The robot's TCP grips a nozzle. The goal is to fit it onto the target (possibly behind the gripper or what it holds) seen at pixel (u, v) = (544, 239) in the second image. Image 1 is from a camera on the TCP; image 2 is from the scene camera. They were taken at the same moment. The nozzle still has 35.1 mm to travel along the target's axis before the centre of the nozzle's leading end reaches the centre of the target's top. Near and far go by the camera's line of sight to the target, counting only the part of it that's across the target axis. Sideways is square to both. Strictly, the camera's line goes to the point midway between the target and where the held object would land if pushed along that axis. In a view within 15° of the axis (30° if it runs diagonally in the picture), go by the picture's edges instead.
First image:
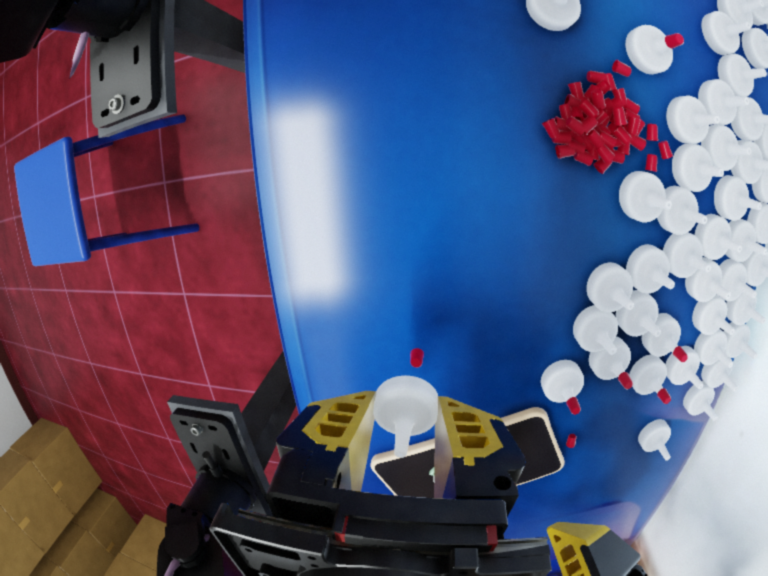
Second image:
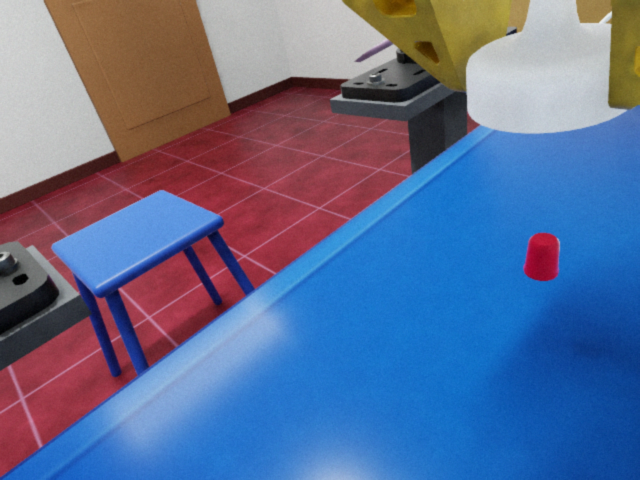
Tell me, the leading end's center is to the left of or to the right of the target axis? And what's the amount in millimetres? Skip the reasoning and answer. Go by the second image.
2.7 mm left
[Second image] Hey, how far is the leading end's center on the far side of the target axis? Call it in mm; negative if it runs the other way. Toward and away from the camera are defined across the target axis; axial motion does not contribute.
1.6
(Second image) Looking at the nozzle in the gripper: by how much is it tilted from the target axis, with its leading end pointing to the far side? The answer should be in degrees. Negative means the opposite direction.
3
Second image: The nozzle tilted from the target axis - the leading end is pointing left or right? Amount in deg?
2 degrees right
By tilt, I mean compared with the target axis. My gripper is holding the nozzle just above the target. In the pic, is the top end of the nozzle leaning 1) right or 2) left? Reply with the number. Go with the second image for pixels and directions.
2
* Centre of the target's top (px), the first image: [416, 363]
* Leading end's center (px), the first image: [406, 399]
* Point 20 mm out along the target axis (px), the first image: [414, 383]
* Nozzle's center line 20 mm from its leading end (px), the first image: [403, 428]
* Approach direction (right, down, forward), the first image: [0.12, -0.37, 0.92]
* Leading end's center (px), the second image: [545, 100]
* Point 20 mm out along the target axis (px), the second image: [552, 167]
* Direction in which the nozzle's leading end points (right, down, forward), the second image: [0.24, 0.79, 0.57]
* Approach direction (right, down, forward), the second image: [0.19, 0.82, 0.54]
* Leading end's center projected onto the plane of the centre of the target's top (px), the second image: [533, 234]
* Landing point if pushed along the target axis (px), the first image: [411, 362]
